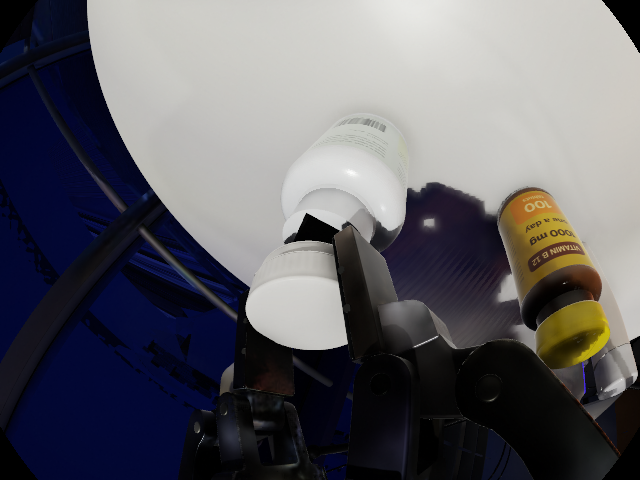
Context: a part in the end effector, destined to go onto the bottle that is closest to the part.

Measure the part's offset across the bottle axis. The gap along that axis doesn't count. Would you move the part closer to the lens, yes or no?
Yes

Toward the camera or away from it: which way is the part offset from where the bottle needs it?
Away

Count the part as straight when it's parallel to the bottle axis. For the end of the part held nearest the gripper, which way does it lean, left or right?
right

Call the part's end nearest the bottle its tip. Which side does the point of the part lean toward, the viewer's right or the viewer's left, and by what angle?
The viewer's left, 14°

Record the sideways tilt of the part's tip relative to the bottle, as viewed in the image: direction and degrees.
Left, 14°

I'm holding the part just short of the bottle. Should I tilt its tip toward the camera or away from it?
Toward the camera.

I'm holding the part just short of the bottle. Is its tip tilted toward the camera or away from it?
Away from the camera.

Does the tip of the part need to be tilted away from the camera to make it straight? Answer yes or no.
no
